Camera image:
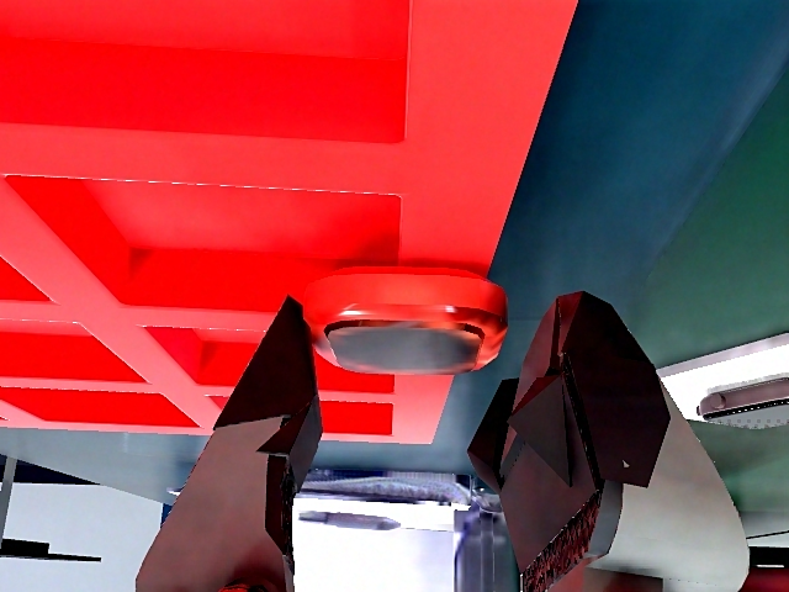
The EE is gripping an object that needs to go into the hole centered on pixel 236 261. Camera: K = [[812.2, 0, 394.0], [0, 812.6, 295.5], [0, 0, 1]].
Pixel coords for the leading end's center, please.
(406,300)
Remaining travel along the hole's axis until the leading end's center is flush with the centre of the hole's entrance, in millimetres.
1.1 mm
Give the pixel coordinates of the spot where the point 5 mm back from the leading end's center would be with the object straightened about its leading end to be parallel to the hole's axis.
(405,327)
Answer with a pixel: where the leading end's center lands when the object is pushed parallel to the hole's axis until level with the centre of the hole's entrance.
(406,293)
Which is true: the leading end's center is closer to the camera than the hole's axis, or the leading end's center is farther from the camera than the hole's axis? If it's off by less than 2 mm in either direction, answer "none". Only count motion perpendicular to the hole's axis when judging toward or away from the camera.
farther
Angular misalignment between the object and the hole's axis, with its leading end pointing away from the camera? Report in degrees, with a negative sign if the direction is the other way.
-1
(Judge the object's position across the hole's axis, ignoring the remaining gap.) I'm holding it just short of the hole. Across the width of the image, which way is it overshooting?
To the right.
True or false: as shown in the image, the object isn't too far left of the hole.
True
